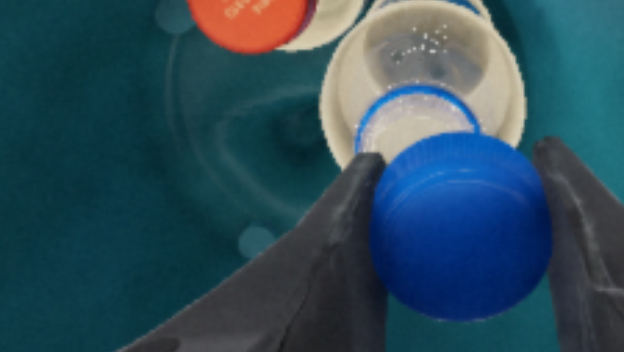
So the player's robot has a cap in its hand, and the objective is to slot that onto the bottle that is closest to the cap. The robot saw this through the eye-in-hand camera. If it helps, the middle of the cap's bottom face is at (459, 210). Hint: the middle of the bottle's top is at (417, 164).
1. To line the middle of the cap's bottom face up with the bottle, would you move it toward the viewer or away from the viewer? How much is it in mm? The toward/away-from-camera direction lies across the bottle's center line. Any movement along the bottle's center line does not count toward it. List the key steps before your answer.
Leading end at (459, 210), bottle at (417, 164)
Gap along the axis ≈ 35.8 mm
Pushed straight on, it lands at (455, 155)
Its miss has a component of 9.5 px toward the viewer
Scale that way ≈ 4.35 px/mm
Offset = 9.5 / 4.35 = 2.2 mm
=> 2.2 mm away
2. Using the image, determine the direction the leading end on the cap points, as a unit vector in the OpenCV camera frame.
[-0.02, -0.34, 0.94]
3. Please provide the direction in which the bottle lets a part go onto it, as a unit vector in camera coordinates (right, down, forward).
[-0.02, -0.20, 0.98]
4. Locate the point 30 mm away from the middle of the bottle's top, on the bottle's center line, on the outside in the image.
(413, 211)
